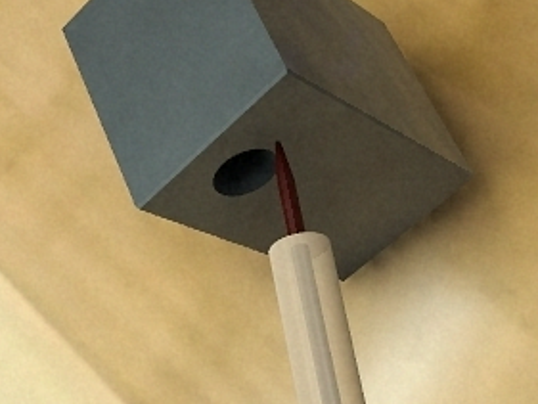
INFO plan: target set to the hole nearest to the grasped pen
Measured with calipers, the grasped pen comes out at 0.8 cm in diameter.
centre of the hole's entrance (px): [246, 173]
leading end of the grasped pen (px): [277, 142]
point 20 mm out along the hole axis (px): [301, 288]
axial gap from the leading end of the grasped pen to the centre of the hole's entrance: 1.3 mm
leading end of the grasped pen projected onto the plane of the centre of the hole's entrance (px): [274, 135]
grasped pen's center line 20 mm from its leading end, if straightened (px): [336, 260]
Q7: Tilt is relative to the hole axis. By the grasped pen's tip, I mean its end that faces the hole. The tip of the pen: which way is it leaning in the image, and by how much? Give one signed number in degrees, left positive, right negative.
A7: -13°
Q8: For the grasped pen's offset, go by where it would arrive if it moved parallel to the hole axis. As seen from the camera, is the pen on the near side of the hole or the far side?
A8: near
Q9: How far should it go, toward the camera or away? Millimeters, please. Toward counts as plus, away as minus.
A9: -5.0 mm
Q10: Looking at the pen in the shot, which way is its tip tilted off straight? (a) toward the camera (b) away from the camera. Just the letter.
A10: a
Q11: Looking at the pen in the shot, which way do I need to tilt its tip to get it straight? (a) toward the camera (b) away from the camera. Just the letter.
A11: b
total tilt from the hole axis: 13°
